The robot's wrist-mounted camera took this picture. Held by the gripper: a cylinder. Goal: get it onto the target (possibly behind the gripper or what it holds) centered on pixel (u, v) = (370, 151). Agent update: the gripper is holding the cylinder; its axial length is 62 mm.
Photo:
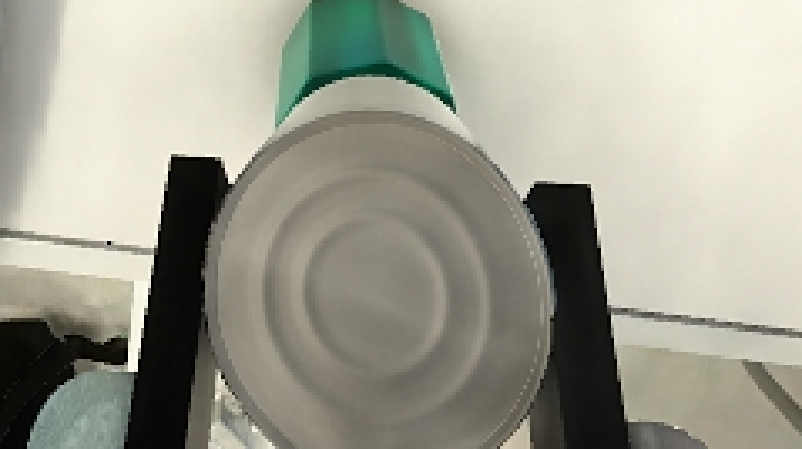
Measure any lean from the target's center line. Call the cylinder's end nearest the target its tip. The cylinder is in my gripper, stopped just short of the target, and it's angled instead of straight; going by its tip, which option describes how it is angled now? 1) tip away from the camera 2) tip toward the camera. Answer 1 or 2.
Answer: 1
